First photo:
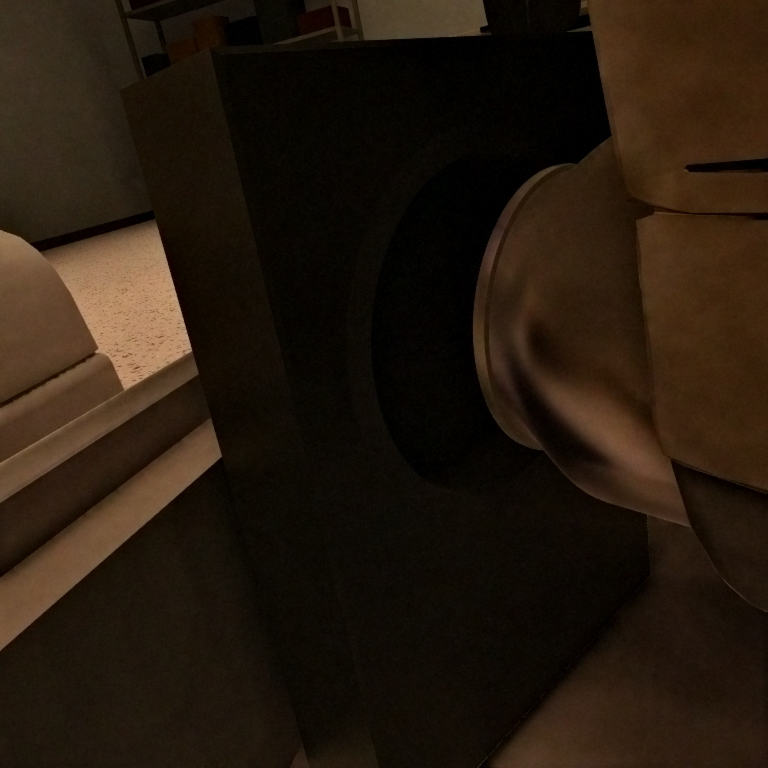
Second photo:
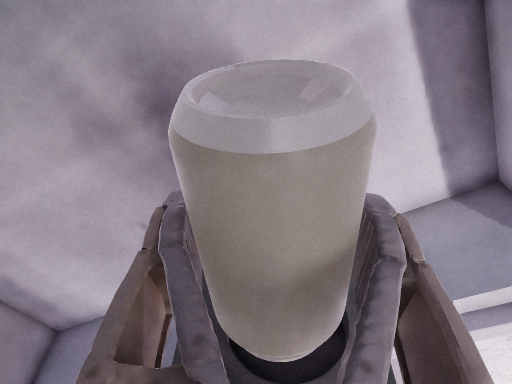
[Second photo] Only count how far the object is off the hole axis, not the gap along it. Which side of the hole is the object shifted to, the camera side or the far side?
The camera side, 3 mm.
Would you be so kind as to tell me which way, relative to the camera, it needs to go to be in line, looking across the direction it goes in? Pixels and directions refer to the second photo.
Away from the camera
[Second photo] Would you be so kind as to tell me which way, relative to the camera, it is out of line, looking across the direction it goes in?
Toward the camera
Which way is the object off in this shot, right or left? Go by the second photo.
It's off to the left.
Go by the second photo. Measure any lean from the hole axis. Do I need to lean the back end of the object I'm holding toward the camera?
Yes.
